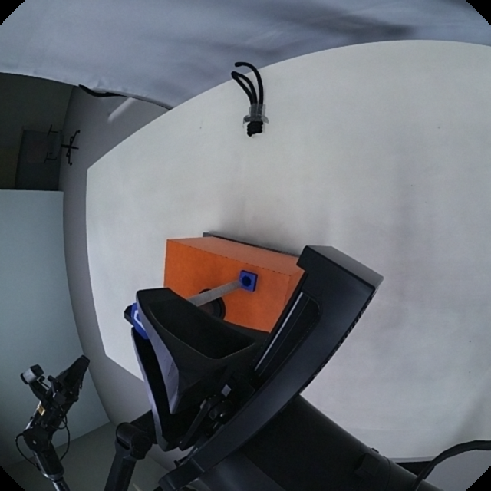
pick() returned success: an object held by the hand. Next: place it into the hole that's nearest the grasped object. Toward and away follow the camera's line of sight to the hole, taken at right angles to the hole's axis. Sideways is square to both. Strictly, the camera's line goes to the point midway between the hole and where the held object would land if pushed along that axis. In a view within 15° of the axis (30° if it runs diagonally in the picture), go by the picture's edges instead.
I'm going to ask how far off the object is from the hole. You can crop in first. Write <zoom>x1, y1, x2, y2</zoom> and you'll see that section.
<zoom>200, 230, 300, 330</zoom>
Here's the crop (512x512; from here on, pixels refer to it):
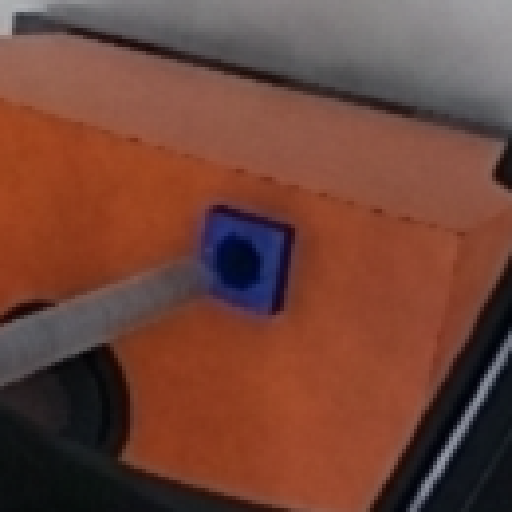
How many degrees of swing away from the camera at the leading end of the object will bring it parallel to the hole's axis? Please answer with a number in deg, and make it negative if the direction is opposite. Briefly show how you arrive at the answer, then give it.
If it were straight, the object would be seen about 34° from end-on
It's seen about 33° from end-on
Its rear end leans 34 - 33 = 1° closer to the camera, so its leading end points farther from the camera
Answer: -1
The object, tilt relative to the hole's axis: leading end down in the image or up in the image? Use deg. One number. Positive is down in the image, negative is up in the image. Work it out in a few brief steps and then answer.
Leading end at [199, 276]
50 mm back along its center line: [24, 346]
If it were straight, that would be at [19, 345]
The difference has a component of 2.0 px down in the image
At about 6.87 px/mm, that's 2.0 / 6.87 = 0.3 mm
Its rear end leans asin(0.3 / 50) = 0° that way
Answer: 0
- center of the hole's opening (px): [237, 262]
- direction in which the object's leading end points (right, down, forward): [0.49, -0.07, 0.87]
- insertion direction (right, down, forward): [0.50, -0.07, 0.86]
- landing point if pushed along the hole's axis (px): [229, 264]
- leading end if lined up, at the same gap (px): [208, 274]
